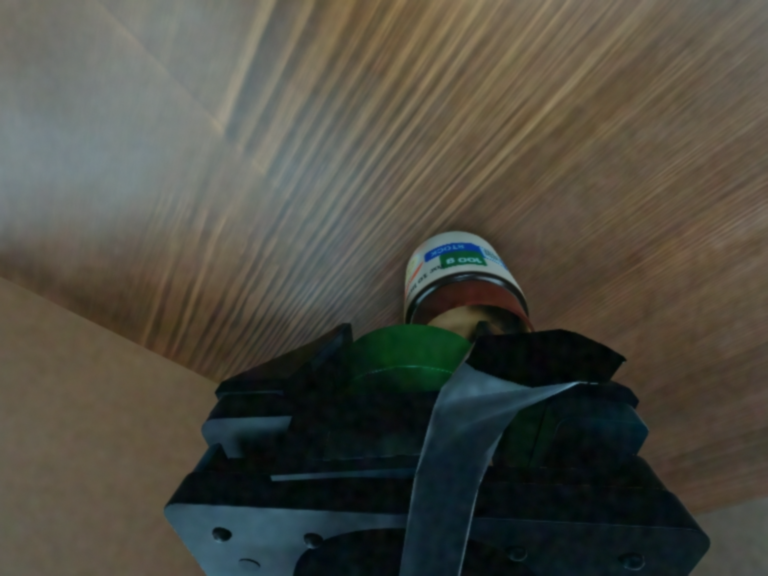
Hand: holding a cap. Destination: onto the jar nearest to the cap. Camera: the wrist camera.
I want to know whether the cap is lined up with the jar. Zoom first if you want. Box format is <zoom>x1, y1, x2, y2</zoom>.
<zoom>240, 180, 600, 540</zoom>
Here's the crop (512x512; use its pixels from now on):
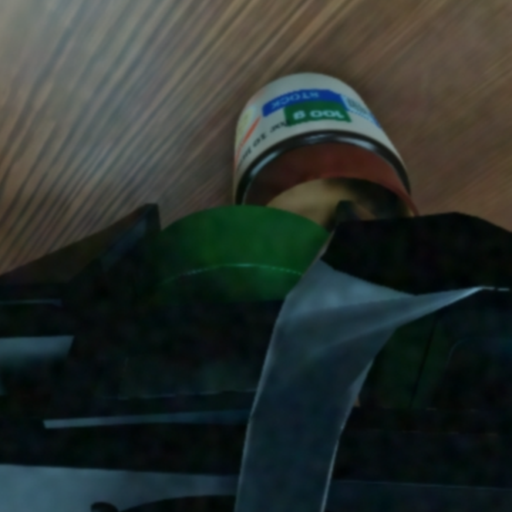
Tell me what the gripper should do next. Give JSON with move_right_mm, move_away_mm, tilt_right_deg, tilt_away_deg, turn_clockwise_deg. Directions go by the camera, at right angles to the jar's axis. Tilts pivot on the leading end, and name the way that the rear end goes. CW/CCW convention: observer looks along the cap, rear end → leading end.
{"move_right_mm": 30.0, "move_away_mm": -0.6, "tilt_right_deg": 1, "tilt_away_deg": -7, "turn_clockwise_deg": 0}
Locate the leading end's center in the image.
x=244, y=276
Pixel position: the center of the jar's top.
x=330, y=244
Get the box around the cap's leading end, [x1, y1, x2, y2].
[145, 204, 348, 328]
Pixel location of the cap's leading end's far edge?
x=257, y=328
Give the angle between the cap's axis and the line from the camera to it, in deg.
54.7°
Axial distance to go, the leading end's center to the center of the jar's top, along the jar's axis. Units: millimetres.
10 mm
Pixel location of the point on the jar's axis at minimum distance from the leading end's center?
x=336, y=266
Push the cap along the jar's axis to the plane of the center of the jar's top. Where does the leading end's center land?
x=244, y=253
